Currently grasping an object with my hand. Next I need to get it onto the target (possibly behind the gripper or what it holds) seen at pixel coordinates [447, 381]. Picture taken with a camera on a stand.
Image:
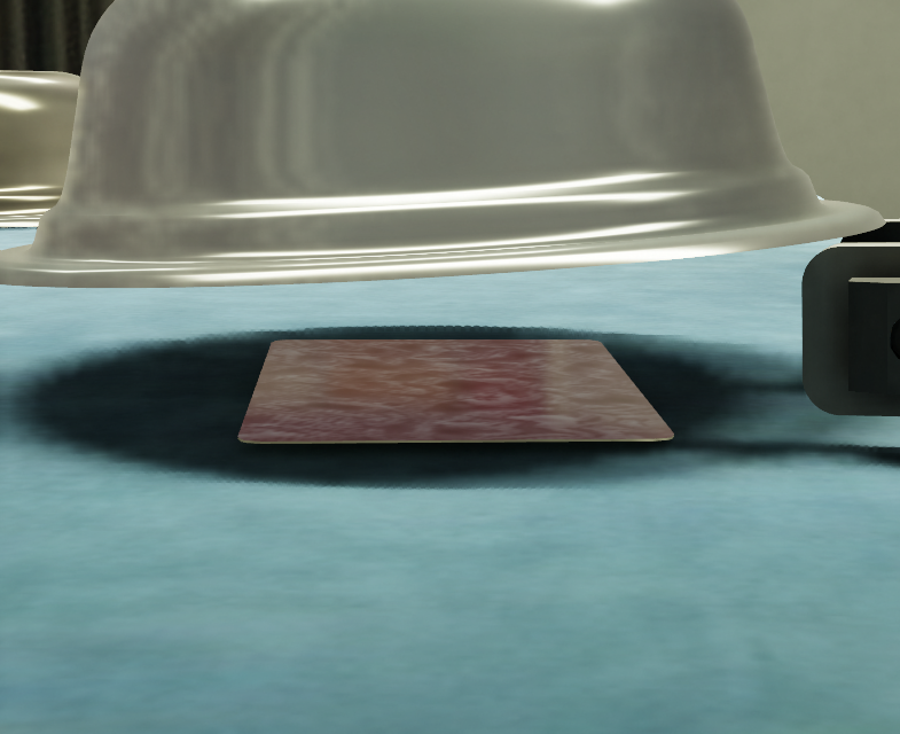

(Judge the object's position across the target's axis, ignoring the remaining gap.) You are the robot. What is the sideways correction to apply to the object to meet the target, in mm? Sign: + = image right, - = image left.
+2.1 mm
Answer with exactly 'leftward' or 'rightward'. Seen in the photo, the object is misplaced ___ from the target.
leftward
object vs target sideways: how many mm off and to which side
2.1 mm, left
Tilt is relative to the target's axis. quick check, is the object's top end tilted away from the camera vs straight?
yes
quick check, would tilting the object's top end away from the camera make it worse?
yes
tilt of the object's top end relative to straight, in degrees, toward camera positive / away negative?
-2.0°
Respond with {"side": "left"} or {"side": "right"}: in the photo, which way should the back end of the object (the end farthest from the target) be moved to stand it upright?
{"side": "right"}
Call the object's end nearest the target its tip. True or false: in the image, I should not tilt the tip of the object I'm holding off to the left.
False
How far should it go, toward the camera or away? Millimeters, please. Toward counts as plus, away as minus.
+6.7 mm
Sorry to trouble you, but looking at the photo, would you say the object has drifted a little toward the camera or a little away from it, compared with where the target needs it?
away
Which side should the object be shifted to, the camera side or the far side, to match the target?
The camera side, 6.7 mm.
